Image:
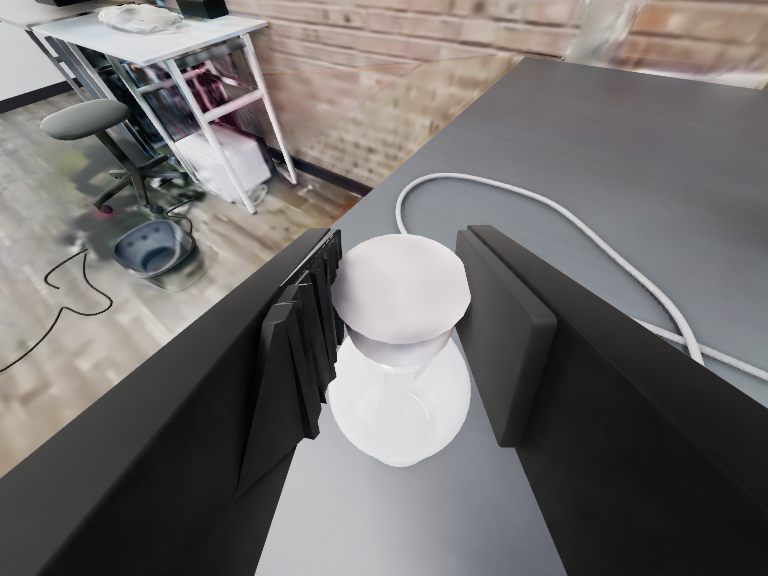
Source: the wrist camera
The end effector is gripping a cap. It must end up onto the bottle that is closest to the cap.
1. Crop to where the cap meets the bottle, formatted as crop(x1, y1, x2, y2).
crop(290, 220, 480, 410)
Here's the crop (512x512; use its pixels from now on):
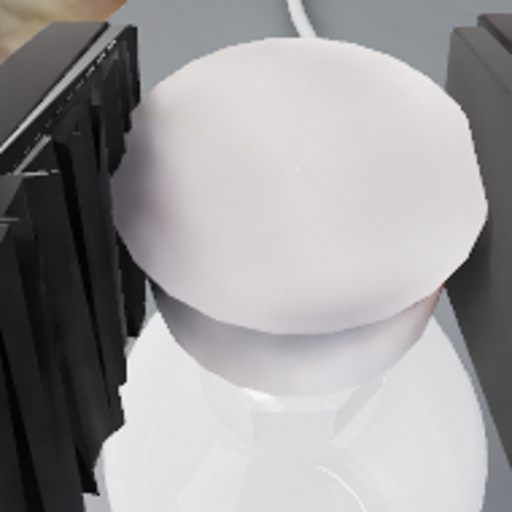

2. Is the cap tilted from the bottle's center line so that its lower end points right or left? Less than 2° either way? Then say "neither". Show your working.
Lower end at (294, 258)
10 mm back along its center line: (295, 204)
If it were straight, that would be at (294, 209)
The difference has a component of 1.3 px right
At about 10.16 px/mm, that's 1.3 / 10.16 = 0.1 mm
Its rear end leans asin(0.1 / 10) = 1° that way, so its lower end points left
Answer: neither

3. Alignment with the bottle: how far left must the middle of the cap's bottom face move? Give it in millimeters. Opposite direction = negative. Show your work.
Lower end at (294, 258), bottle at (290, 314)
Gap along the axis ≈ 15.5 mm
Pushed straight on, it lands at (294, 316)
Its miss has a component of 3.5 px right
Scale that way ≈ 7.85 px/mm
Offset = 3.5 / 7.85 = 0.4 mm
Answer: 0.4

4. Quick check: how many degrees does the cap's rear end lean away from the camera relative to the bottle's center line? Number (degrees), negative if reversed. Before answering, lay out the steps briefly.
Lower end at (294, 258)
10 mm back along its center line: (295, 204)
If it were straight, that would be at (294, 209)
The difference has a component of 5.4 px away from the camera
At about 8.54 px/mm, that's 5.4 / 8.54 = 0.6 mm
Its rear end leans asin(0.6 / 10) = 3° that way, so its lower end points toward the camera
Answer: 3
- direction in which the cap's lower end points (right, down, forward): [0.03, 0.62, 0.79]
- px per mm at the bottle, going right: 7.8
